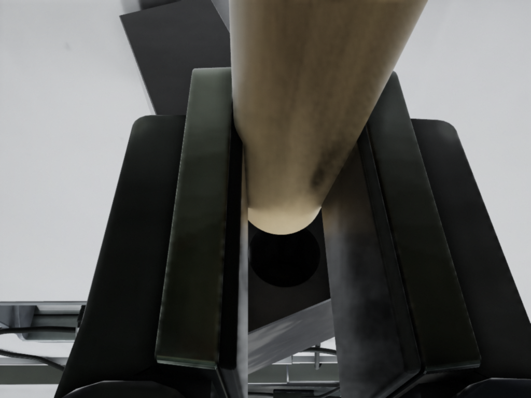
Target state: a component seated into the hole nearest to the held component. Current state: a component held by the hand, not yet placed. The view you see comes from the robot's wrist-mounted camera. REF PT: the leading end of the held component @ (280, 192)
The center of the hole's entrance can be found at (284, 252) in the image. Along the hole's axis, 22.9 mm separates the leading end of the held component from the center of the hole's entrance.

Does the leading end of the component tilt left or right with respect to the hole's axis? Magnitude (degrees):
3° left

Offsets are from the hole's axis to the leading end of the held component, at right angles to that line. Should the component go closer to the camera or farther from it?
Closer

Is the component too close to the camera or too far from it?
Too far

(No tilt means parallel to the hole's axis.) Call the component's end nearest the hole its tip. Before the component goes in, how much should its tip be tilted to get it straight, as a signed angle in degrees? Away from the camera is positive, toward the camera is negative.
-15°

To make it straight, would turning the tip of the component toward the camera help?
Yes
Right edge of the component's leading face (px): (322, 196)
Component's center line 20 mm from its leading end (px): (290, 148)
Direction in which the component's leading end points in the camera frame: [-0.03, 0.27, 0.96]
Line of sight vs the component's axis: 17°
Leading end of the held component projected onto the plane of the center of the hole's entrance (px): (277, 248)
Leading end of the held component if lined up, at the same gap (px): (289, 197)
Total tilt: 16°
